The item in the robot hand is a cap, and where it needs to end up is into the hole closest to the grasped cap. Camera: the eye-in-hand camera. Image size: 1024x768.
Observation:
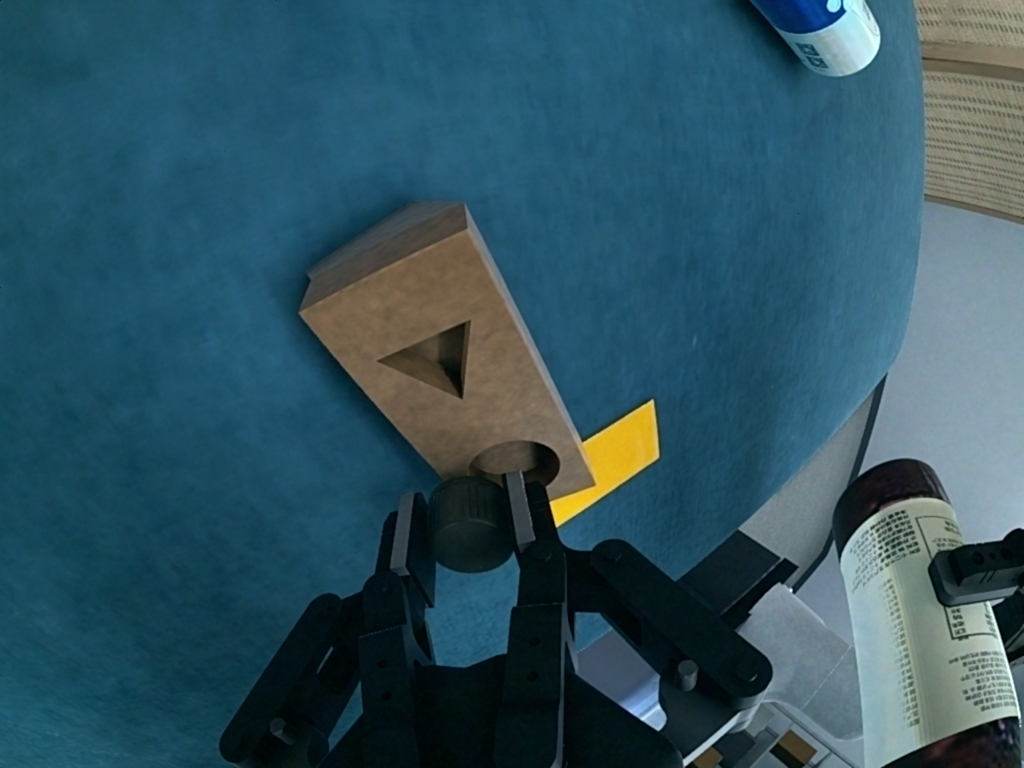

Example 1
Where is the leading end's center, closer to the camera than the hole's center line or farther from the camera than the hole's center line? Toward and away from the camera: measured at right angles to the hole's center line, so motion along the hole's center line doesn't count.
Farther

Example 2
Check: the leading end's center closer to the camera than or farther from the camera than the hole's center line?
Farther

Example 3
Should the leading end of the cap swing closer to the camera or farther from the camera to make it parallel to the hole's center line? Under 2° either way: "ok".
Closer

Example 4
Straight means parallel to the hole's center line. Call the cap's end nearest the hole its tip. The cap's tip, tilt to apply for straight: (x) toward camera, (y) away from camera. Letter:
x
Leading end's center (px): [469, 506]
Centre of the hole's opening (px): [514, 471]
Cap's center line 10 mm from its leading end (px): [470, 527]
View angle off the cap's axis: 47°
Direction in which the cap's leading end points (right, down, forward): [-0.10, -0.53, 0.84]
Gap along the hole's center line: 12 mm
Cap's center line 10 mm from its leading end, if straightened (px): [471, 530]
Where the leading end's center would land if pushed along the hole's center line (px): [466, 479]
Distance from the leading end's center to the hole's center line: 18 mm
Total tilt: 11°
